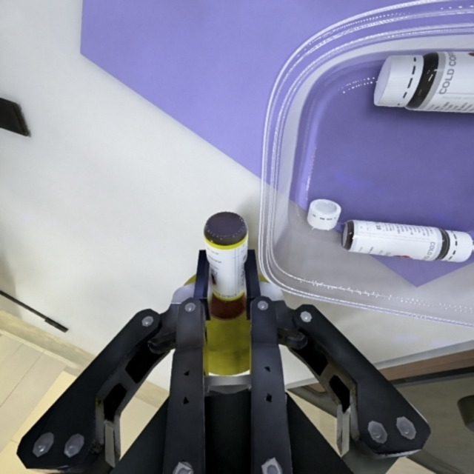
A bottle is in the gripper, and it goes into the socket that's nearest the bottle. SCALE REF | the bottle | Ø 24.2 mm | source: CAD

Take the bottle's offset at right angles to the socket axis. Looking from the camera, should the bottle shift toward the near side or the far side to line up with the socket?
Near side

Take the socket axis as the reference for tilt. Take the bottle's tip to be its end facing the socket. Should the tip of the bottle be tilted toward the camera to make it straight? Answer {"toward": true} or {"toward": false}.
{"toward": true}

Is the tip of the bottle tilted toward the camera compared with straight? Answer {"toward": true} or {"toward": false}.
{"toward": false}

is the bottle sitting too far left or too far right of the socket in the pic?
too far right

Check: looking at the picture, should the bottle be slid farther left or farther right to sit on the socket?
Farther left

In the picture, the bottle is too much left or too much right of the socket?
Too much right
